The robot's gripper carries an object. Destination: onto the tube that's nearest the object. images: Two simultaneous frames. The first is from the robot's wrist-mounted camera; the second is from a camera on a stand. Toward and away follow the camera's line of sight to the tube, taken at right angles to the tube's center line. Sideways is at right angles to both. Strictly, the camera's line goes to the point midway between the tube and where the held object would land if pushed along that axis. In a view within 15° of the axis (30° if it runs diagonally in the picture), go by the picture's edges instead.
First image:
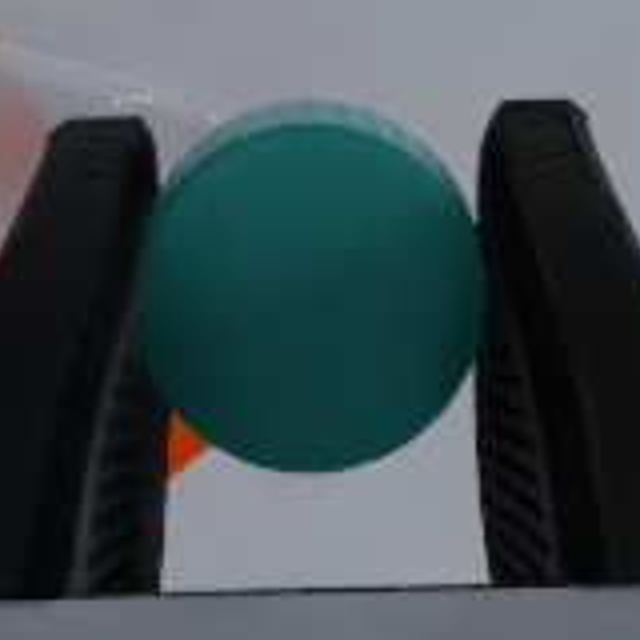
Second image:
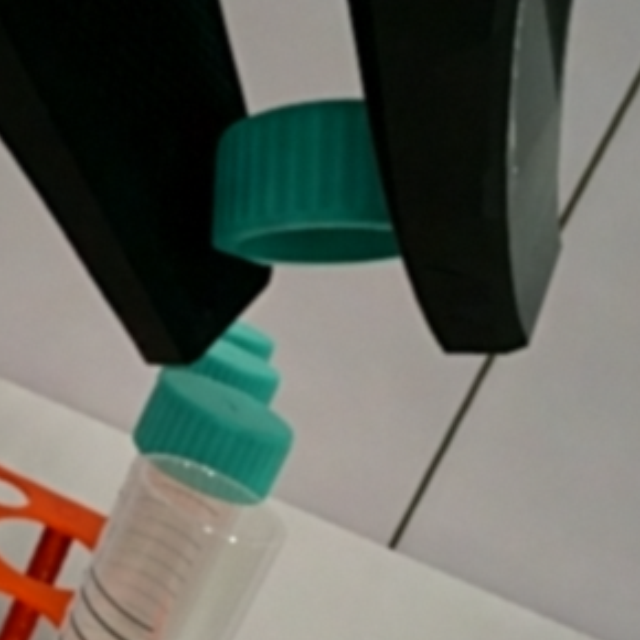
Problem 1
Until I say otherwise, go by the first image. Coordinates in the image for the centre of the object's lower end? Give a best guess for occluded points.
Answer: (310, 268)

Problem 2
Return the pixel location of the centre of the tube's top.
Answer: (144, 201)

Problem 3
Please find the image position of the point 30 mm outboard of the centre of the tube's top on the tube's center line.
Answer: (331, 276)

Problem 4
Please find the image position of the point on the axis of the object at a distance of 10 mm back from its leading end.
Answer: (309, 299)

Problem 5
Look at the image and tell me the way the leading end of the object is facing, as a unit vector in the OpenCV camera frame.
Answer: [-0.02, -0.03, 1.00]

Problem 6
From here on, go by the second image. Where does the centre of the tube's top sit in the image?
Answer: (210, 496)

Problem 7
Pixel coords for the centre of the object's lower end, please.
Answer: (328, 247)

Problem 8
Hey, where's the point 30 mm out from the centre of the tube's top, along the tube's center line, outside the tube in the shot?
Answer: (341, 220)

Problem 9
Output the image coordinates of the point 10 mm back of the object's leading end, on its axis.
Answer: (329, 143)

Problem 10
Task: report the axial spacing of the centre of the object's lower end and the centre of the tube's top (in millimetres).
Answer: 27.3 mm

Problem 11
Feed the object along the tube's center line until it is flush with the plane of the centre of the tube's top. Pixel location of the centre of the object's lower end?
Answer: (209, 495)

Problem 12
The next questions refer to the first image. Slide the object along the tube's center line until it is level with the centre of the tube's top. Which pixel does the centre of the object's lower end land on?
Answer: (143, 200)

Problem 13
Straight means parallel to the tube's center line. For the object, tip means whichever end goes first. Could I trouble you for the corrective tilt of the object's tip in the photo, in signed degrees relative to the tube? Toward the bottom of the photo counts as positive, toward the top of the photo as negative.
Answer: +10°

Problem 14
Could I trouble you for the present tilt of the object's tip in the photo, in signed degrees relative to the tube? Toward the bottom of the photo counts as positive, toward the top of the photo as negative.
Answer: -10°

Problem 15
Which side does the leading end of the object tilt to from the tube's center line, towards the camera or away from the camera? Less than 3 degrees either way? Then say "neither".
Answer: Away
